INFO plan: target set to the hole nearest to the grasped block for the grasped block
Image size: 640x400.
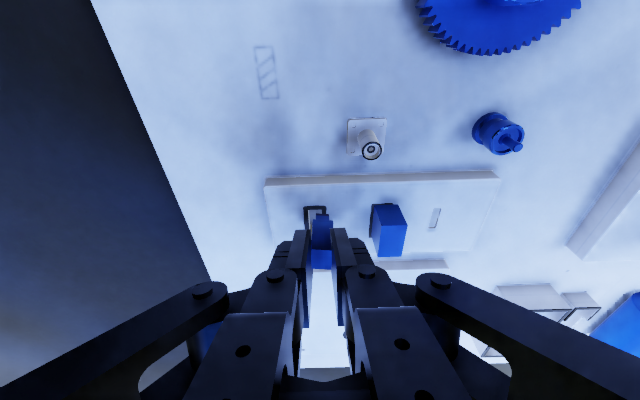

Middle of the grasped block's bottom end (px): (321, 229)
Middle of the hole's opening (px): (315, 223)
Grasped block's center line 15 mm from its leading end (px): (321, 245)
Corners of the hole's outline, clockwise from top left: (307, 209), (321, 209), (322, 236), (309, 237)
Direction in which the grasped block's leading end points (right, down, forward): [0.00, -0.38, 0.93]
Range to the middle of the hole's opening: 14.0 cm
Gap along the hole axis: 0.0071 m
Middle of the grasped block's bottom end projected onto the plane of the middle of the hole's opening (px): (321, 221)
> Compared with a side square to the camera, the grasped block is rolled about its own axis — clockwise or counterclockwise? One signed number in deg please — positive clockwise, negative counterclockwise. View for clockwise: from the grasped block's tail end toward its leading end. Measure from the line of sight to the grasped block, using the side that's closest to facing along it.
+5
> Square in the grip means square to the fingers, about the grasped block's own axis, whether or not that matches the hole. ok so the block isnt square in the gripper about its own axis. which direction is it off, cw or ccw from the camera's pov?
cw
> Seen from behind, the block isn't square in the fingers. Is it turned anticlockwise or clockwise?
clockwise
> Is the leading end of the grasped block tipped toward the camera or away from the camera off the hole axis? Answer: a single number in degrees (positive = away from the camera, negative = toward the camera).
+13
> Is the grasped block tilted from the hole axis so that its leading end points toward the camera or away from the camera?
Away
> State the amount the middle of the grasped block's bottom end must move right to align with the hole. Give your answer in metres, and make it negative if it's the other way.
-0.0029
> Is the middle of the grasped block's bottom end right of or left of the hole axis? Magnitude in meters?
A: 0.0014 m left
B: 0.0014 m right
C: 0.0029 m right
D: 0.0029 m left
C
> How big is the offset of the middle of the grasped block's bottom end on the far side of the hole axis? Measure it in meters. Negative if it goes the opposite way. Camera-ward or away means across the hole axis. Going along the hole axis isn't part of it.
-0.0020
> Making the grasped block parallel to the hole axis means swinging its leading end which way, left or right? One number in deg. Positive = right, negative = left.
0
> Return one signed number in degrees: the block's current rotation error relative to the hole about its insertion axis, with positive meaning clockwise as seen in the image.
6
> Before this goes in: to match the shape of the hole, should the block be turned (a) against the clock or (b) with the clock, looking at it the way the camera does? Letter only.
a
